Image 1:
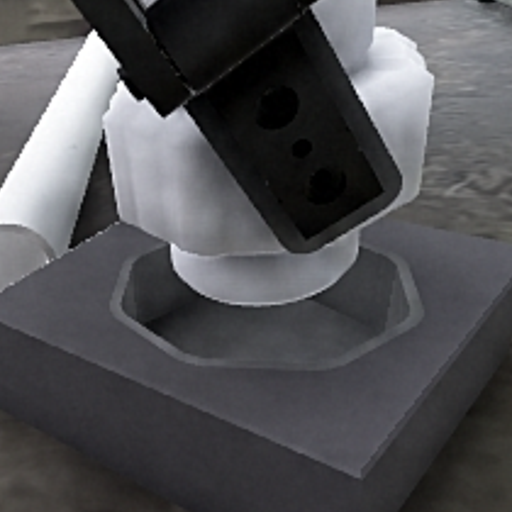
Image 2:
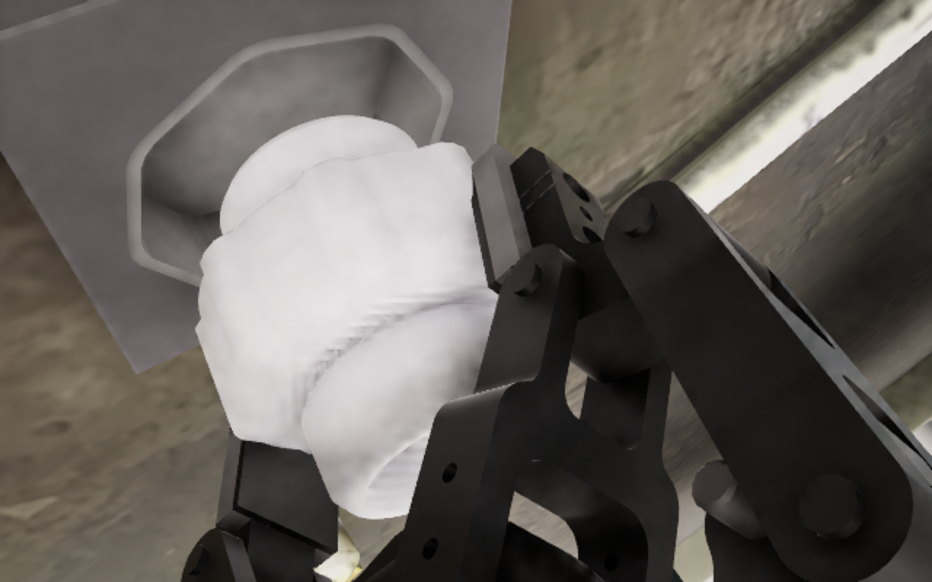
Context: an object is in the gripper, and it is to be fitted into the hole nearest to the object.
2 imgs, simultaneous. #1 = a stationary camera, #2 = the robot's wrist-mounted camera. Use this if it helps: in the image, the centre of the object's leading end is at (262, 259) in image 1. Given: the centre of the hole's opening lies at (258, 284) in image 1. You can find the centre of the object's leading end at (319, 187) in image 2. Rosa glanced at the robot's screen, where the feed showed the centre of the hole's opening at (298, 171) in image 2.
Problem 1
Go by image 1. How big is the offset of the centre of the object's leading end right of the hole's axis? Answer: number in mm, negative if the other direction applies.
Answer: 0.6

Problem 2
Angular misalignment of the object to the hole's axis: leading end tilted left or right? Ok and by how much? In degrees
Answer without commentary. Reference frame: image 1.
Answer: right, 4°

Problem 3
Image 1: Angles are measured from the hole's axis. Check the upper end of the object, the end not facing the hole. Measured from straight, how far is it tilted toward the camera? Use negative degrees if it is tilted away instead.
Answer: 5°

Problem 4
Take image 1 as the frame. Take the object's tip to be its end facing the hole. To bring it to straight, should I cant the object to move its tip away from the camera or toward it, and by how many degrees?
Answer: Tip toward the camera, 5°

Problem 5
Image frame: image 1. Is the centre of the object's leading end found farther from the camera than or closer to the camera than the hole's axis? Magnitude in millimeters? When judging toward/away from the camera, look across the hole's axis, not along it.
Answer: farther, 1.7 mm

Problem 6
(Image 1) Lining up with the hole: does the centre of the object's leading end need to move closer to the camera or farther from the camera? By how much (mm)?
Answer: closer, 1.7 mm
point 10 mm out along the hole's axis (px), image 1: (260, 247)
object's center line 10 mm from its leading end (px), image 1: (261, 222)
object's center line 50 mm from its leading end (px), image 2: (418, 387)
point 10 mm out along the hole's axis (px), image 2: (320, 205)
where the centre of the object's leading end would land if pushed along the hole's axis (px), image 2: (306, 167)
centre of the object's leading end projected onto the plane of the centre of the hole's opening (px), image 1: (260, 280)
